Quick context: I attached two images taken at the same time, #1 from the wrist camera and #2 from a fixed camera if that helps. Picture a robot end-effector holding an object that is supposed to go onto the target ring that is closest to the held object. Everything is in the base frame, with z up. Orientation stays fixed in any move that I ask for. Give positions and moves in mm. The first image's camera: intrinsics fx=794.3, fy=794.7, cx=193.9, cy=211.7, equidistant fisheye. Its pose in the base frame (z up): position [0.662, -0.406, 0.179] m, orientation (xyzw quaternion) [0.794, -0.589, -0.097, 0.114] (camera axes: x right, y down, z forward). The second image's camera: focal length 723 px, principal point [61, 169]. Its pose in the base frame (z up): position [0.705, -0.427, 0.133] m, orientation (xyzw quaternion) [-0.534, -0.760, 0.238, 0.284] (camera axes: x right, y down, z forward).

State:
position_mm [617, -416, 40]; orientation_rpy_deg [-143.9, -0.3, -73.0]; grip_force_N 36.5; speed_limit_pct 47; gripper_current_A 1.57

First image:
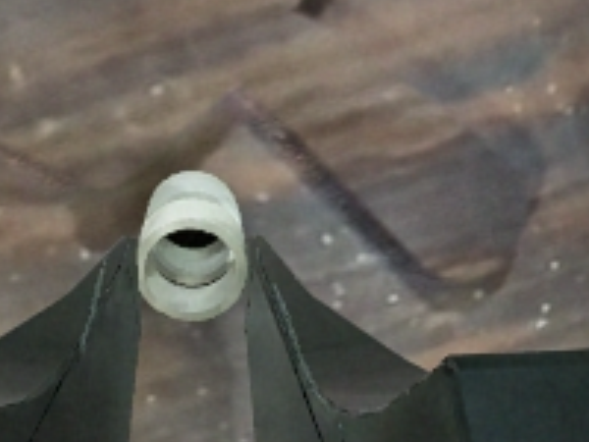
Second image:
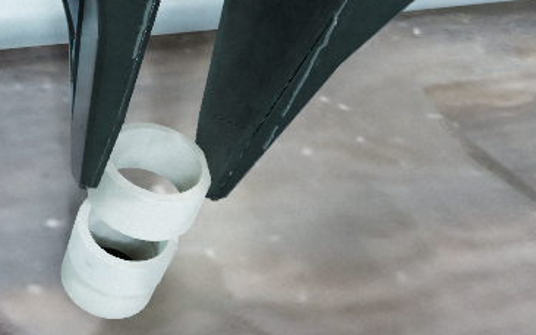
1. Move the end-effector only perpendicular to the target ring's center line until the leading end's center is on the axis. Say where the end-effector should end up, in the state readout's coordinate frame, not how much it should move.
[615, -416, 40]

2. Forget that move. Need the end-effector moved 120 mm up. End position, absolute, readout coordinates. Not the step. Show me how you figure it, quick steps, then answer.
Now at [617, -416, 40]
Move by [0, 0, 120]
x: 617 + 0 = 617
y: -416 + 0 = -416
z: 40 + 120 = 160
=> [617, -416, 160]
